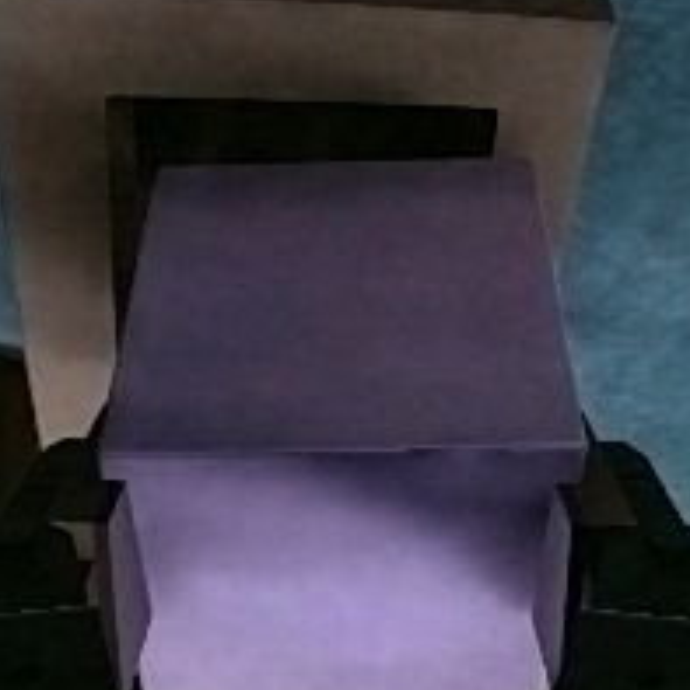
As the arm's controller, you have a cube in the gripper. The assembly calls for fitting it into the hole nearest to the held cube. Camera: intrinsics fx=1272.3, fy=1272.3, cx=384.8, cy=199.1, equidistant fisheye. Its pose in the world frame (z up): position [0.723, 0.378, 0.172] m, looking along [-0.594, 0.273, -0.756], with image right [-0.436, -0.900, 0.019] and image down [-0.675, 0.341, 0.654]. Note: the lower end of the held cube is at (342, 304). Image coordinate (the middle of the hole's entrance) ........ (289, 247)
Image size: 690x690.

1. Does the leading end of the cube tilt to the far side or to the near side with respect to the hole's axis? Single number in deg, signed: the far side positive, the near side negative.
5

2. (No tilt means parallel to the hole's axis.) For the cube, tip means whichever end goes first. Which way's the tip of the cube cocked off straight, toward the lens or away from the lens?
Away

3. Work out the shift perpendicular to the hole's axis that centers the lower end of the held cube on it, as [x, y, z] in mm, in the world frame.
[6.7, 5.3, 0.0]

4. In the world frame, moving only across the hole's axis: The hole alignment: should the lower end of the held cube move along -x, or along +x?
+x

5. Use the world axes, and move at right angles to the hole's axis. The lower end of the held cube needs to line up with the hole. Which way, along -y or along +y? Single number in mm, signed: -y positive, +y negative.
-5

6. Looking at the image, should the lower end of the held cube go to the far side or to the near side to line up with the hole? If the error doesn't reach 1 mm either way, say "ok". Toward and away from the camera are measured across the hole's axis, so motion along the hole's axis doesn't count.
near side

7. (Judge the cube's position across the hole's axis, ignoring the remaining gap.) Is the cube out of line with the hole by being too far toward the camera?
No

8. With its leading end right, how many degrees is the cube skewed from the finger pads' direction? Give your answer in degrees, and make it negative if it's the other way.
0

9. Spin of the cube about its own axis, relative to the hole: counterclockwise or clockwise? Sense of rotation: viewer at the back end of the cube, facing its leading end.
counterclockwise

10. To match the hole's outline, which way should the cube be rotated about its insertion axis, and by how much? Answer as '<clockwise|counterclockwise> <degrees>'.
clockwise 4

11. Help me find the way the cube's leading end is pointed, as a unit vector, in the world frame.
[-0.08, 0.03, -1.00]

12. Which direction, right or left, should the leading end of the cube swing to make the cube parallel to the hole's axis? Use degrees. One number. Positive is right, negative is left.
0

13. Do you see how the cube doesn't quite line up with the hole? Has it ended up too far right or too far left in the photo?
It's ended up too far right.

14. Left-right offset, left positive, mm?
-8 mm
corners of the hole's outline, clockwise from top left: (96, 87), (499, 109), (451, 378), (118, 361)
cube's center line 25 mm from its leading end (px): (340, 431)
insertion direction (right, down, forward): [-0.02, -0.65, 0.76]
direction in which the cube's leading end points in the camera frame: [-0.01, -0.59, 0.81]
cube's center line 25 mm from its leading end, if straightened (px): (341, 441)
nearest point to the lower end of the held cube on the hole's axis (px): (287, 286)
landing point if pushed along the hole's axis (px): (342, 265)
